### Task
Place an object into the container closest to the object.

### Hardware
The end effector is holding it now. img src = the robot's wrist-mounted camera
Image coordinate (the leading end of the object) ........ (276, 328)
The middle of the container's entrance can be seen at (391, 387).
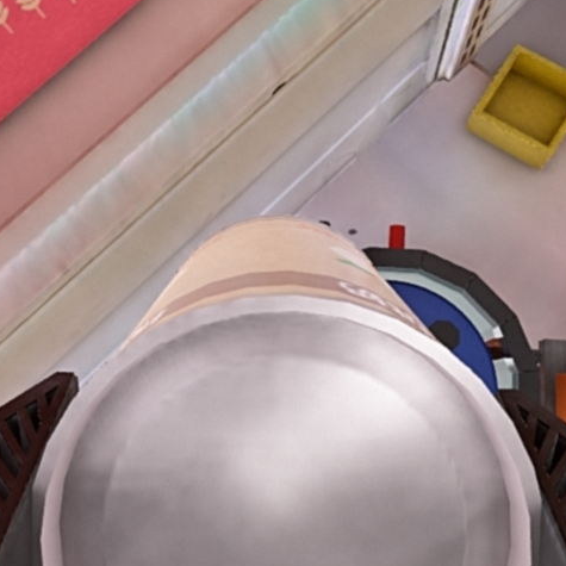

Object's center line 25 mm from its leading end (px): (277, 355)
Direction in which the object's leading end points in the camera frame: [0.02, -0.09, 1.00]

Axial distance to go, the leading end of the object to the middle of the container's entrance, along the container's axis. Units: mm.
Hard to tell when looking along the axis: about 0 to 18 mm. A look from the side would settle it.
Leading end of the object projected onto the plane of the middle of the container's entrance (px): (280, 332)
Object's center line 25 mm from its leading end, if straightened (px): (266, 317)
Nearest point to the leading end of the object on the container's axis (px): (394, 386)

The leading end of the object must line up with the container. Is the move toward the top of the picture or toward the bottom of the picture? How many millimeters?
15.2 mm down

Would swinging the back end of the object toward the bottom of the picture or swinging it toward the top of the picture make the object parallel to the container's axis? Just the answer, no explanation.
Up

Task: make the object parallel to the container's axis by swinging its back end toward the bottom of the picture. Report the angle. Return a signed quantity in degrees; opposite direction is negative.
-20

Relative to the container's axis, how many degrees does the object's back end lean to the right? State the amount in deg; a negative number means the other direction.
5
